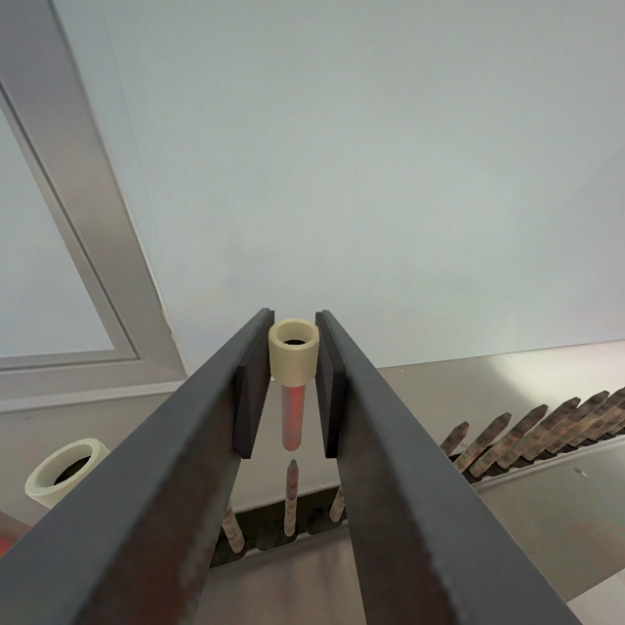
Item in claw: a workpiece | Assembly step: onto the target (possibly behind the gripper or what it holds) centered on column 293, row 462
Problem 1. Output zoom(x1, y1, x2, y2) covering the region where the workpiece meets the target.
zoom(240, 390, 340, 490)
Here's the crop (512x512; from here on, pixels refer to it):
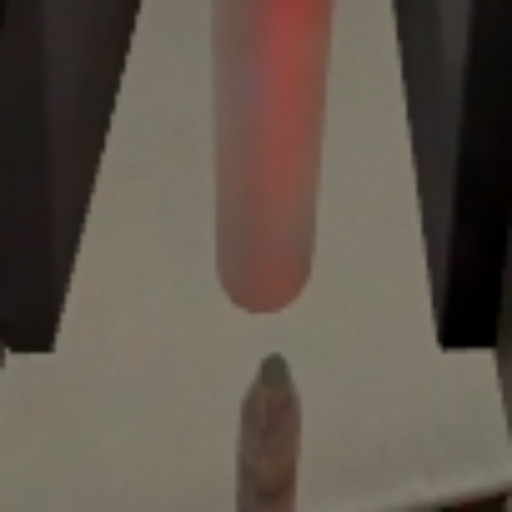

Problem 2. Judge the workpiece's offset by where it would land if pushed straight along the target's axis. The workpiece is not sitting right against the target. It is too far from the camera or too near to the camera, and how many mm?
Too far from the camera, by 3 mm.

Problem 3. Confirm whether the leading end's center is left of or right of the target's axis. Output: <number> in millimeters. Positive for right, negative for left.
-2

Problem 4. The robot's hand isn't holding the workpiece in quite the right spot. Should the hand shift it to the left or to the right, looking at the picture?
It should shift it to the right.
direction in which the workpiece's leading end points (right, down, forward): [-0.07, 0.86, 0.50]
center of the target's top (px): (273, 371)
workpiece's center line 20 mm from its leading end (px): (267, 170)
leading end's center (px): (265, 258)
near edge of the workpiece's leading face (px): (261, 314)
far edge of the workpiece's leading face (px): (268, 207)

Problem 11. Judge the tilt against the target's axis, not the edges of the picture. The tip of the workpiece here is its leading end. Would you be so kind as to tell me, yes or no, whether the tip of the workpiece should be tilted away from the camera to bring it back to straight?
No

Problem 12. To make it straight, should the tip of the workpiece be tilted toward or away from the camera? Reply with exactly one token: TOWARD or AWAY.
TOWARD
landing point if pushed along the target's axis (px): (260, 346)
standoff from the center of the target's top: 22 mm
